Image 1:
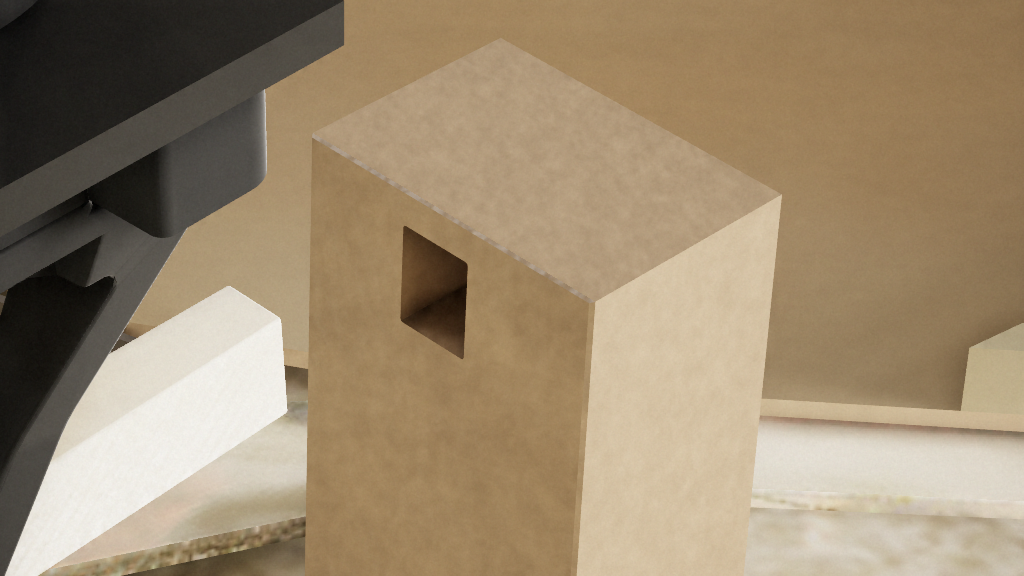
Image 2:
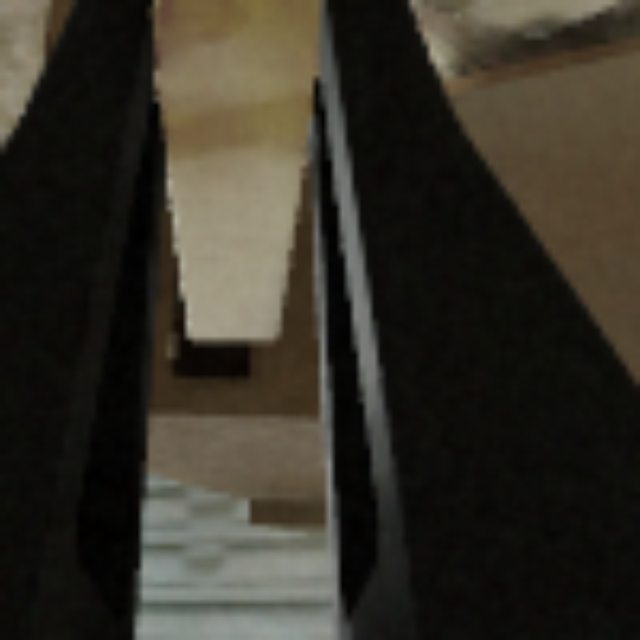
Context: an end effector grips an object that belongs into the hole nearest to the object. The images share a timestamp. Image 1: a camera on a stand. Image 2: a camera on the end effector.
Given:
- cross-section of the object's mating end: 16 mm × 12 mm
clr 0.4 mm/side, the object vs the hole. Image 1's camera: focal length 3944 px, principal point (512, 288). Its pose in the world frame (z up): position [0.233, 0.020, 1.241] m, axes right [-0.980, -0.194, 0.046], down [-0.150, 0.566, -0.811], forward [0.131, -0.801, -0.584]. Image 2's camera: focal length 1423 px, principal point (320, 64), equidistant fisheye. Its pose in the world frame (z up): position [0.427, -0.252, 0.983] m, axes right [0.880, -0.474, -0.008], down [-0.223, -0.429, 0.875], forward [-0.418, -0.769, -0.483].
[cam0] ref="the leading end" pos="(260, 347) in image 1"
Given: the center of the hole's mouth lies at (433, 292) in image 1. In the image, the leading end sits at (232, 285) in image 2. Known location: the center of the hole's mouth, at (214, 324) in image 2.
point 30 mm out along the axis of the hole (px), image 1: (277, 379)
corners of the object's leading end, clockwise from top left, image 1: (229, 283), (286, 315), (292, 410), (236, 378)
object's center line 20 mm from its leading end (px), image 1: (151, 413)
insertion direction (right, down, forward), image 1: [0.70, -0.39, 0.60]
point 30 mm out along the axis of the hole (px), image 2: (217, 251)
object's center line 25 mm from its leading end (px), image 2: (235, 201)
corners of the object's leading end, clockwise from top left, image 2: (188, 228), (273, 227), (278, 343), (189, 344)
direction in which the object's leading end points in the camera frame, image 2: [-0.07, 0.51, 0.86]
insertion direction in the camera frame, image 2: [-0.08, 0.48, 0.87]
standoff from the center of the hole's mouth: 31 mm
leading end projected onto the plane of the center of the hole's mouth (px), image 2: (226, 356)
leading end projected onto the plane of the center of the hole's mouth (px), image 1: (424, 257)
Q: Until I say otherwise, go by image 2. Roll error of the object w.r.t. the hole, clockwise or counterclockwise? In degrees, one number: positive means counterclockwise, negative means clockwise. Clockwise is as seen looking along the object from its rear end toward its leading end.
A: 3
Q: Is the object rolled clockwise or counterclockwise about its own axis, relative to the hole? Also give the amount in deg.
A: 3 degrees counterclockwise
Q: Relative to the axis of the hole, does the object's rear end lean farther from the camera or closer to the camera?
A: farther
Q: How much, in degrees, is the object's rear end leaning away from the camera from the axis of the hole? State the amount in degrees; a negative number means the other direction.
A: 2
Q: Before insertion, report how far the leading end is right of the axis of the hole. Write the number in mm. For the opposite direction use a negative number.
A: 2
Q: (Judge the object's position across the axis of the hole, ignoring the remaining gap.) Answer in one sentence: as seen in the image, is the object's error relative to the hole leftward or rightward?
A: Its error is rightward.
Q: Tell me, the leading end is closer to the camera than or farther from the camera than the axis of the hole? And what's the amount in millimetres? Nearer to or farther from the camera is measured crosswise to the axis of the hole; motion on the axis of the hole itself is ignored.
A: 5 mm closer
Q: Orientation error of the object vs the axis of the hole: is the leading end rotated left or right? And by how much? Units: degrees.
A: 1 degree right
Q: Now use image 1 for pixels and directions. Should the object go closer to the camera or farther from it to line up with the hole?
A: Farther
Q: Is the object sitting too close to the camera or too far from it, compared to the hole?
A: Too close
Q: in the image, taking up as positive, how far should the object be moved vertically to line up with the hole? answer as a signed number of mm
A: -5 mm
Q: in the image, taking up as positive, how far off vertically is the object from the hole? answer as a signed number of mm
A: +5 mm
